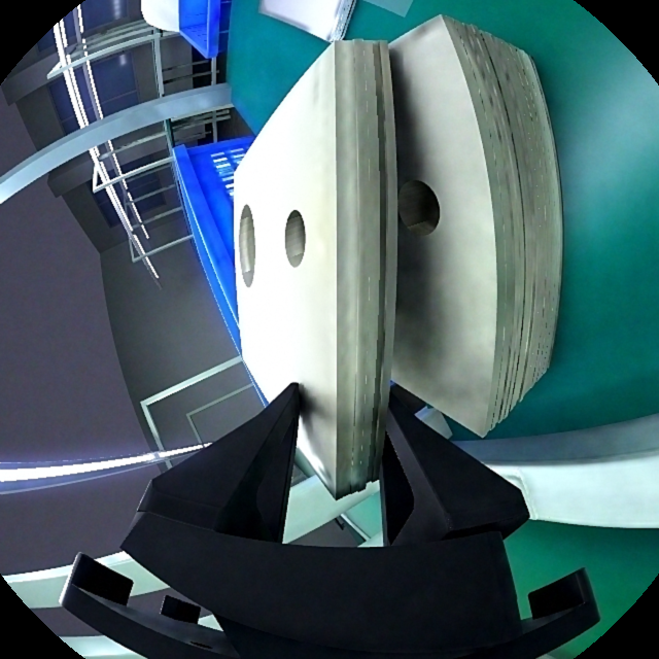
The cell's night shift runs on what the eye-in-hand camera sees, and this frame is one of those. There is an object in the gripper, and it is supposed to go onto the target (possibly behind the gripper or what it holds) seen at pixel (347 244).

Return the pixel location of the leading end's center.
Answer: [292, 260]
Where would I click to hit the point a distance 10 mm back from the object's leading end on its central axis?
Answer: [274, 261]
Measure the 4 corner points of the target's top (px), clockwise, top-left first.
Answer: [263, 147], [441, 12], [483, 439], [314, 330]
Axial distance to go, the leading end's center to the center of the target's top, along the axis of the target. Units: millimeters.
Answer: 25.9 mm
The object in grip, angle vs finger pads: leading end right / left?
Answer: right
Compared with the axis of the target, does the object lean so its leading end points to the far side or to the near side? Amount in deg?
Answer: 2° to the far side
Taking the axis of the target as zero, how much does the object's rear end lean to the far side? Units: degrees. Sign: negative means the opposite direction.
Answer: -2
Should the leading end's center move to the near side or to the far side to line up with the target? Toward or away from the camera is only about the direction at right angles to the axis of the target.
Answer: near side
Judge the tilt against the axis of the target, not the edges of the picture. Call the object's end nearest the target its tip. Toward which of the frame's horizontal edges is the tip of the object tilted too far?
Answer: Toward the bottom edge
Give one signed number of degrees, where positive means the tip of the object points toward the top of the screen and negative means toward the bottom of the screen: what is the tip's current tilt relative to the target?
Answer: -16
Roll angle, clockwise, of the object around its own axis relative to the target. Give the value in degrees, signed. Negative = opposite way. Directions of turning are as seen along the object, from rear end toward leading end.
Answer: -2
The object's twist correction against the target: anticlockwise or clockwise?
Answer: The twist correction is clockwise.
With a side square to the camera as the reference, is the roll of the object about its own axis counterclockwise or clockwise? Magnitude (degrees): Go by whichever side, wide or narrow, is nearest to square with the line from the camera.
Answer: 2° clockwise
